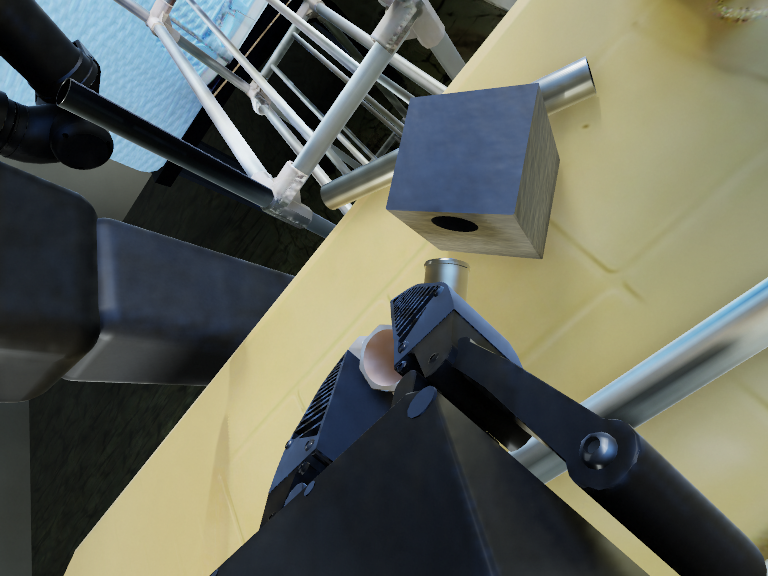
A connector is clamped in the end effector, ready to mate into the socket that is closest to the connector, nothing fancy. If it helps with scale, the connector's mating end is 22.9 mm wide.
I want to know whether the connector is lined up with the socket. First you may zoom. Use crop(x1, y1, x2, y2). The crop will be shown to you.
crop(400, 210, 500, 310)
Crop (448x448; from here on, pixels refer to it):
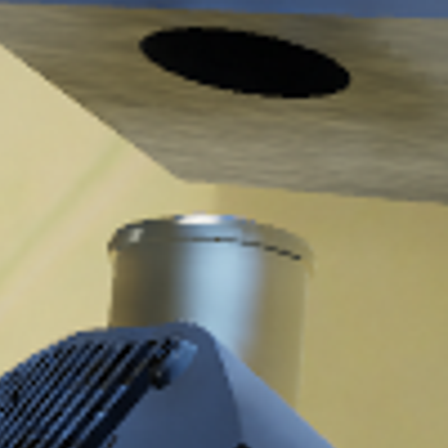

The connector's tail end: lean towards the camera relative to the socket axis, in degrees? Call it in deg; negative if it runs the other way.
5

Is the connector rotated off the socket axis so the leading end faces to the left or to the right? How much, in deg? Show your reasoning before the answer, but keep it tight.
Leading end at (214, 223)
10 mm back along its center line: (206, 311)
If it were straight, that would be at (196, 311)
The difference has a component of 10.1 px to the right
At about 9.22 px/mm, that's 10.1 / 9.22 = 1.1 mm
Its tail end leans asin(1.1 / 10) = 6° that way, so its leading end points to the left
Final answer: left, 6 degrees
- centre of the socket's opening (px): (244, 64)
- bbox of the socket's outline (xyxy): [140, 27, 350, 98]
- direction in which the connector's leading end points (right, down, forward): [0.11, -0.97, 0.21]
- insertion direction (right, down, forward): [0.21, -0.97, 0.11]
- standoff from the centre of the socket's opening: 18.6 mm
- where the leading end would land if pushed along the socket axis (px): (246, 63)
